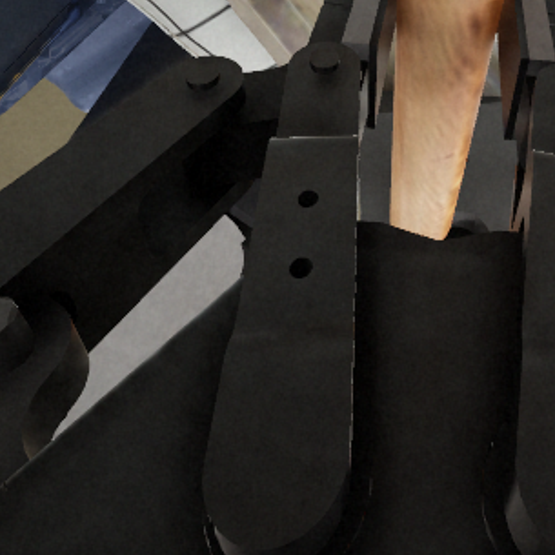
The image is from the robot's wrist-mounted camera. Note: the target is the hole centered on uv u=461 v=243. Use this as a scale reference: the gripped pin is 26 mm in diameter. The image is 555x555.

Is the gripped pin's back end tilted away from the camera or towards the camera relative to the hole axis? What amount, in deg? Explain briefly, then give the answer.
If it were straight, the gripped pin would be seen about 20° from end-on
It's seen about 19° from end-on
Its back end leans 20 - 19 = 1° towards the camera, so its leading end points away from the camera
Final answer: towards, 1°
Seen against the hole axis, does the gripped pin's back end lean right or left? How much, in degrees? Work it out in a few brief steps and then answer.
Leading end at (421, 217)
50 mm back along its center line: (427, 167)
If it were straight, that would be at (430, 167)
The difference has a component of 2.7 px left
At about 2.78 px/mm, that's 2.7 / 2.78 = 1.0 mm
Its back end leans asin(1.0 / 50) = 1° that way, so its leading end points right
Final answer: left, 1°
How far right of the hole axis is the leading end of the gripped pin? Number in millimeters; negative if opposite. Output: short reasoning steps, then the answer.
Leading end at (421, 217), hole at (461, 243)
Gap along the axis ≈ 14.0 mm
Pushed straight in, it lands at (419, 228)
Its miss has a component of 44.5 px left
Scale that way ≈ 2.29 px/mm
Offset = 44.5 / 2.29 = 19.4 mm
Final answer: -19.4
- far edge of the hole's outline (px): (468, 213)
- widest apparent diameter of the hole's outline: 66 px
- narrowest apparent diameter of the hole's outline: 62 px
